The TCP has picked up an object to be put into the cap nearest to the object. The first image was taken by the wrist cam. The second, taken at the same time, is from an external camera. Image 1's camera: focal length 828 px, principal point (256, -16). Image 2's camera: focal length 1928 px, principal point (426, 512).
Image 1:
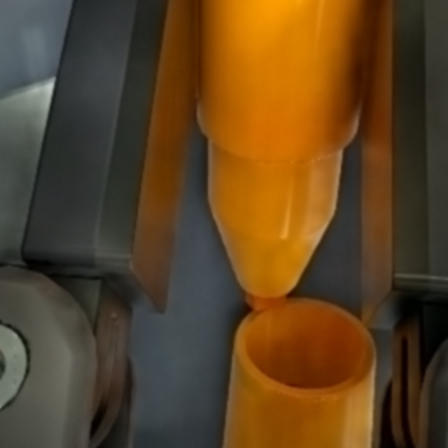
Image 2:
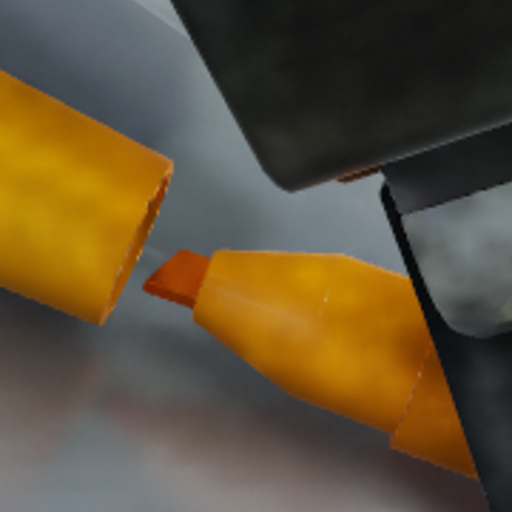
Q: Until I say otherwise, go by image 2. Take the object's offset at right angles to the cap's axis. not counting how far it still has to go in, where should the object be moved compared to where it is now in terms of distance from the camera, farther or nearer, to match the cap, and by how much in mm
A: nearer, 5 mm

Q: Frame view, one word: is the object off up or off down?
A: down

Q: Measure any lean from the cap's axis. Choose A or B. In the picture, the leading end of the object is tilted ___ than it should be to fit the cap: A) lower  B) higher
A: A

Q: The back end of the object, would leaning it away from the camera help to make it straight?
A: Yes

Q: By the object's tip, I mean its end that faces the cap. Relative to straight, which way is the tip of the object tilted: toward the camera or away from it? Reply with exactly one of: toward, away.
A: away

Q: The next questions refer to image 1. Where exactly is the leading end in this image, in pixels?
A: (268, 308)

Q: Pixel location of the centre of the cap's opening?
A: (304, 343)

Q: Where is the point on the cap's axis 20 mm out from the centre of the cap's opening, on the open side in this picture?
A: (317, 187)

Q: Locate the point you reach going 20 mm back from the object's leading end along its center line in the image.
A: (278, 165)

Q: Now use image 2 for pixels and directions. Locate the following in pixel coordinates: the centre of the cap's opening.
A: (137, 244)

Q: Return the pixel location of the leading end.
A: (149, 270)

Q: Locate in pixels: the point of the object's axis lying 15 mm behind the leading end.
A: (304, 326)

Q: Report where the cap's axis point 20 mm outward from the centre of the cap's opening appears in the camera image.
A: (343, 339)

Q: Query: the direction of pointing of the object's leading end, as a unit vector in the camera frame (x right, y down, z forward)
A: [-0.94, -0.33, -0.08]

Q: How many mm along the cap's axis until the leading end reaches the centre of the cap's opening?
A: 2 mm

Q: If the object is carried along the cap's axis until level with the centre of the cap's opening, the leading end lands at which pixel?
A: (133, 263)

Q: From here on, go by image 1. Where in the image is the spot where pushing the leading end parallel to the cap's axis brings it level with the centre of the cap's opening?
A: (268, 320)
